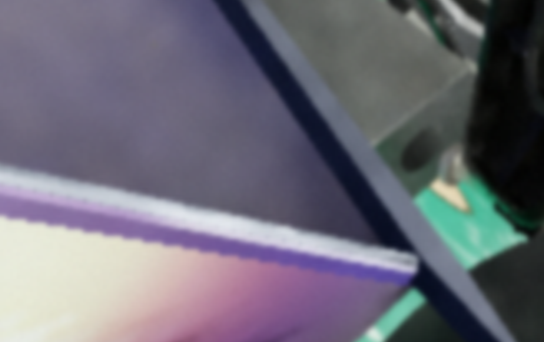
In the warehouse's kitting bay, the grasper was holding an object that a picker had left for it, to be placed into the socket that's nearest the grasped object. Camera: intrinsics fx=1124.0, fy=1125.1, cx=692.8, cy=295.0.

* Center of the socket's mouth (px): (422,149)
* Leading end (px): (447,156)
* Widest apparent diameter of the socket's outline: 56 px
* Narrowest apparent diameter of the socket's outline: 28 px
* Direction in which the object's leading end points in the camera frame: [-0.80, -0.57, 0.19]
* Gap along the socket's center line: 0.4 cm
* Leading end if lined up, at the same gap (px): (444,167)
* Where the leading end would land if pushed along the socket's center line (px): (425,138)
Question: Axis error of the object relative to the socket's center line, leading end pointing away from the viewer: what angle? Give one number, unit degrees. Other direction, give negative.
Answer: -3
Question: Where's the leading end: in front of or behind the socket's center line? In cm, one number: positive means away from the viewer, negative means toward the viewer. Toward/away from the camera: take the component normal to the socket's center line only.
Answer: -0.1
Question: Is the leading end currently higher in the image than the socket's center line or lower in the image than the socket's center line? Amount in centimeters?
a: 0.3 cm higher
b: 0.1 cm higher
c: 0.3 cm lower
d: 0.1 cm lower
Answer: b
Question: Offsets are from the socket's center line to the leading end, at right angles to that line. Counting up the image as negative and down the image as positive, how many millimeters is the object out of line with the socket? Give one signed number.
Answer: -1 mm
